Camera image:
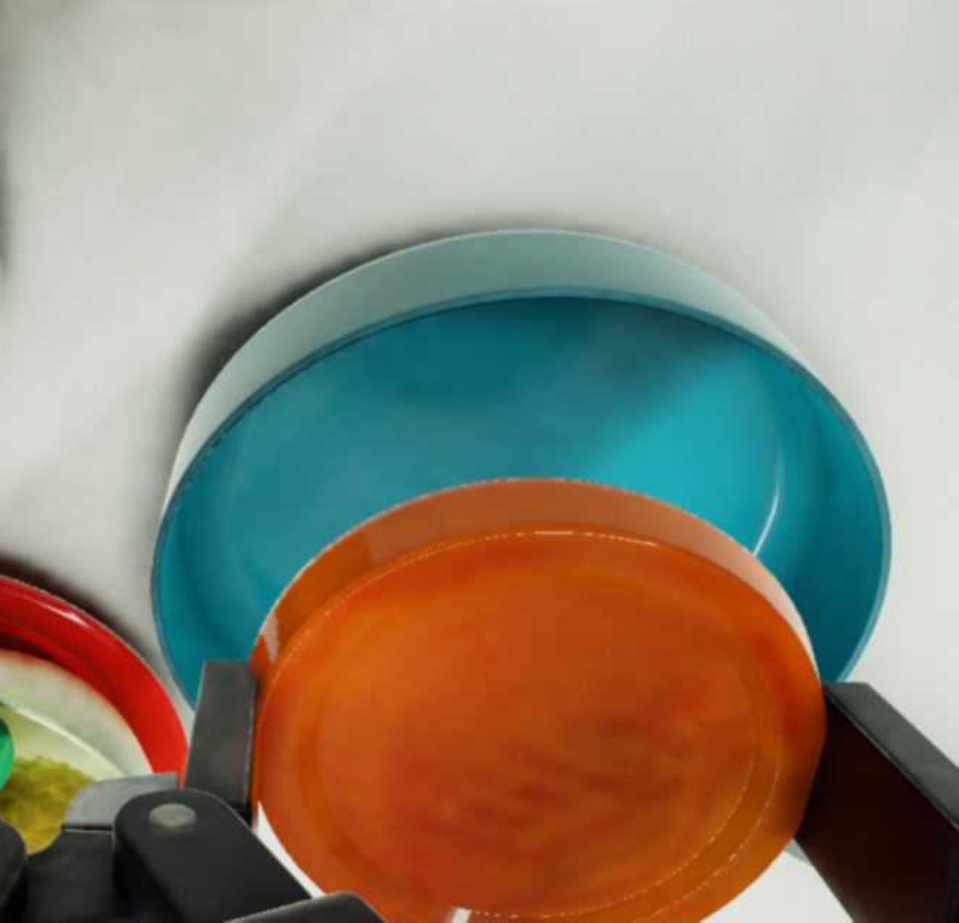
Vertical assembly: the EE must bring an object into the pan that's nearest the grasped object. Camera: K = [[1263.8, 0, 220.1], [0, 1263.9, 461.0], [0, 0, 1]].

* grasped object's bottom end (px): (515, 709)
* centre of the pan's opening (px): (506, 607)
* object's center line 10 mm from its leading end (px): (528, 763)
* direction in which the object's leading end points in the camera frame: [0.05, -0.49, 0.87]
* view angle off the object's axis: 41.1°
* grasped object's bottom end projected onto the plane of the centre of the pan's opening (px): (486, 536)

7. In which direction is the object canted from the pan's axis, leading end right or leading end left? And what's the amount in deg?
left, 2.2°

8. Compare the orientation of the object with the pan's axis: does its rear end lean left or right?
right

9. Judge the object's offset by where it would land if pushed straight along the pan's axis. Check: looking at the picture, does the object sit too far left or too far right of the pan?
Too far left

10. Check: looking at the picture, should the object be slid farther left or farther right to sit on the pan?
Farther right

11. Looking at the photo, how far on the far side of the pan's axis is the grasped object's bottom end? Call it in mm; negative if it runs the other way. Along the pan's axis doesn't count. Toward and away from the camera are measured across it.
-15

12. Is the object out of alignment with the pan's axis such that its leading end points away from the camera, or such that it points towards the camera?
away

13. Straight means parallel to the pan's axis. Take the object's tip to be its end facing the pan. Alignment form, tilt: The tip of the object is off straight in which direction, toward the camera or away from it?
The tip is off straight by 4.4° away from the camera.
